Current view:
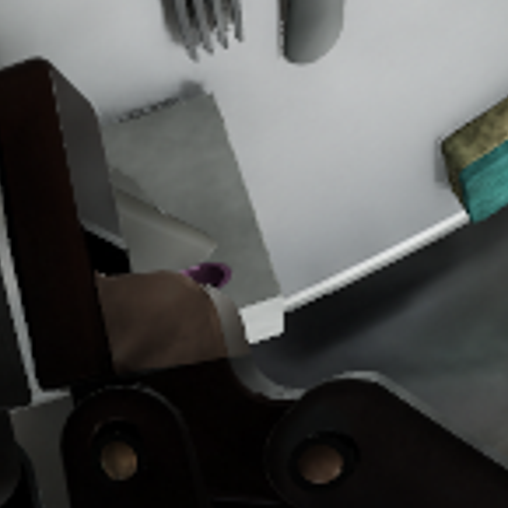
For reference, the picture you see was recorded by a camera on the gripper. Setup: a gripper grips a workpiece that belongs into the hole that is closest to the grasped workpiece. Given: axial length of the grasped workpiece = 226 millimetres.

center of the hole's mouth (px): (176, 286)
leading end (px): (184, 262)
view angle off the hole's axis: 18 degrees
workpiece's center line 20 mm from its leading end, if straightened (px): (175, 233)
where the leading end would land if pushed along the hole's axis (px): (184, 263)

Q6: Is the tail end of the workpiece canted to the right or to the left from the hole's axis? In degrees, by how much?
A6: 10 degrees left

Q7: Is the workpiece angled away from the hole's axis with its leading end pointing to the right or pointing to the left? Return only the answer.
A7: right

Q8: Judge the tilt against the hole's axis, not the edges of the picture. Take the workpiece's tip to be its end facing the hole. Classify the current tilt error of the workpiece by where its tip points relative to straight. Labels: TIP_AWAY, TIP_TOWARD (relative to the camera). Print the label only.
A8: TIP_AWAY

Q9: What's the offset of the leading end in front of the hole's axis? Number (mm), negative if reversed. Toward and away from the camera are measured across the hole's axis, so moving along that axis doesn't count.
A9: -4.8

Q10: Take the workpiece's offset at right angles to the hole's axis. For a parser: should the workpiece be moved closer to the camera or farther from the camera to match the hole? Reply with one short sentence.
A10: It should be moved closer to the camera.
